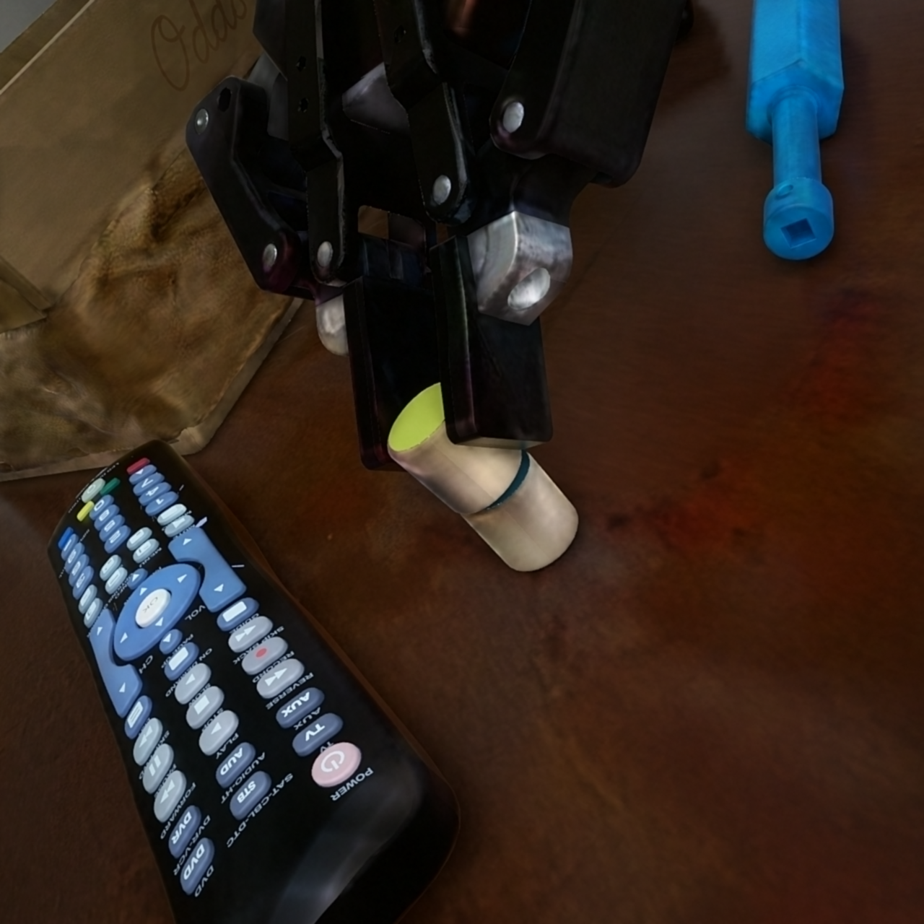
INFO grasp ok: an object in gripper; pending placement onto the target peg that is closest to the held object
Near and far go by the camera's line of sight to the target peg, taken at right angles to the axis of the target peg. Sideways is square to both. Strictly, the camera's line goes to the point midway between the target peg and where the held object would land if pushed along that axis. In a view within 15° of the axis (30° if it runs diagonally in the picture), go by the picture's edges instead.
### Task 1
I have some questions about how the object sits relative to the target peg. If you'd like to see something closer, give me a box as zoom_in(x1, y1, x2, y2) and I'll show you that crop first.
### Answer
zoom_in(400, 370, 590, 560)
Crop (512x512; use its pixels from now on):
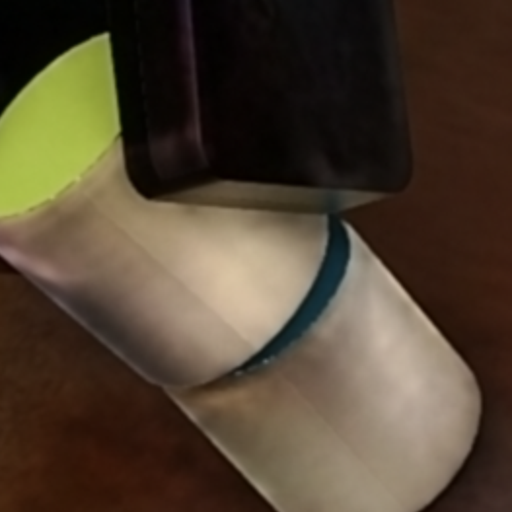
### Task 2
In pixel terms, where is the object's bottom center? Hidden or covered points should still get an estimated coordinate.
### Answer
(234, 287)
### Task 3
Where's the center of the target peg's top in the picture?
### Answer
(247, 297)
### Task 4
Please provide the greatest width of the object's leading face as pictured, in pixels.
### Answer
253 px
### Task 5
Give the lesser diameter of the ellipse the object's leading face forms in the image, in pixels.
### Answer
131 px
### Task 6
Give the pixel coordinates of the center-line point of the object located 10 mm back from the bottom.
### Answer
(144, 206)
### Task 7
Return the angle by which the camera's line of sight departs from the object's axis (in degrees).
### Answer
59 deg
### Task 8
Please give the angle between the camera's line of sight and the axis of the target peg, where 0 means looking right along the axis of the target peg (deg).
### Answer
56 deg
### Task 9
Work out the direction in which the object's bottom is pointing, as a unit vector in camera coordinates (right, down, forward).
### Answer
[0.65, 0.58, 0.49]
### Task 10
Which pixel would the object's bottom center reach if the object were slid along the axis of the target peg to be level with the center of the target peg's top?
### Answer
(247, 302)
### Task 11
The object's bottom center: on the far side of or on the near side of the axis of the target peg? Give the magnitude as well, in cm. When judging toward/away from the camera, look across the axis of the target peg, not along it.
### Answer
near side, 0.05 cm
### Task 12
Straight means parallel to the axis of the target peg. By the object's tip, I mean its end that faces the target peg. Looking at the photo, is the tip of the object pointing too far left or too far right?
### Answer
It's pointing too far right.
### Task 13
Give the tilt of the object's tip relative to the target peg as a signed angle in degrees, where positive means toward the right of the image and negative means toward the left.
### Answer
+5°
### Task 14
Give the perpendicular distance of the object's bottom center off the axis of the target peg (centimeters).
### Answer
0.06 cm
